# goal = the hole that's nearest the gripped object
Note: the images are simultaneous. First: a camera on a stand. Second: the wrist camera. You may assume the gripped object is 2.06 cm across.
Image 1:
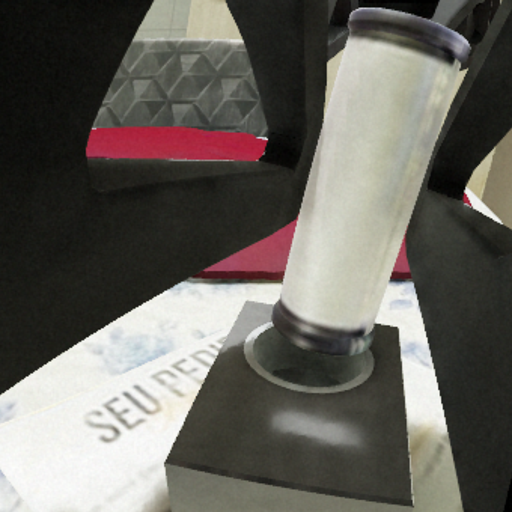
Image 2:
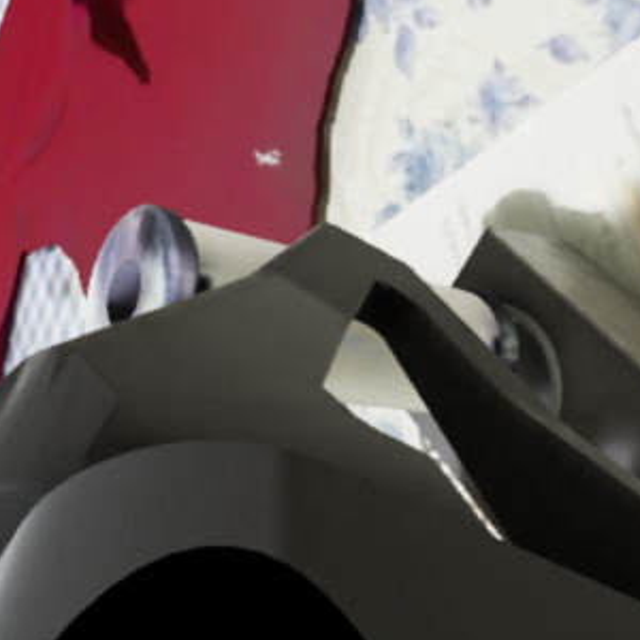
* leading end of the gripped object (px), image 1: [321, 329]
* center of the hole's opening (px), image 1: [309, 351]
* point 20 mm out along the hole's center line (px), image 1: [325, 254]
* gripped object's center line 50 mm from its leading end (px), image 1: [396, 75]
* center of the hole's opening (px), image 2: [492, 383]
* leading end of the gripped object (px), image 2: [466, 353]
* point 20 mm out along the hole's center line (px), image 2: [399, 384]
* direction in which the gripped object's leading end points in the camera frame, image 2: [0.76, 0.22, 0.61]
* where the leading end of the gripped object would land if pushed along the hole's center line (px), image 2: [476, 354]
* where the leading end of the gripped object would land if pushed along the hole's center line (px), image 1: [320, 339]
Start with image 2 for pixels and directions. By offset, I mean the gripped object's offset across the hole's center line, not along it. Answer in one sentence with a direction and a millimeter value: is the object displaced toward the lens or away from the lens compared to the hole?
It is displaced 2.9 mm away from the lens.
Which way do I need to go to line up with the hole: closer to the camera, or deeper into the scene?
Closer to the camera.
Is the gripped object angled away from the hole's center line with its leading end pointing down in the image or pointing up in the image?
down
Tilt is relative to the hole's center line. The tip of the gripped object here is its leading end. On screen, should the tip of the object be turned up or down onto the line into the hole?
up
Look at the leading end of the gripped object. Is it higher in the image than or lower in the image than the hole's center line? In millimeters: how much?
higher, 4.6 mm
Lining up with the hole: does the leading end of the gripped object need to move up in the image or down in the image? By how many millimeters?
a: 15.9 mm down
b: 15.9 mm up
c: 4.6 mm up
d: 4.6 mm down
d
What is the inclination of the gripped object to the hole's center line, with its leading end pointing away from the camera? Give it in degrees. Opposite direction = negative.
1
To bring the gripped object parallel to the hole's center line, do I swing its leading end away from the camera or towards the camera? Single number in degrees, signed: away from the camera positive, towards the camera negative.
-1
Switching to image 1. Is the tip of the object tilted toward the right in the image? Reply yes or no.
no
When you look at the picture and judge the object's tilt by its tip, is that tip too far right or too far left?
The tip is too far left.
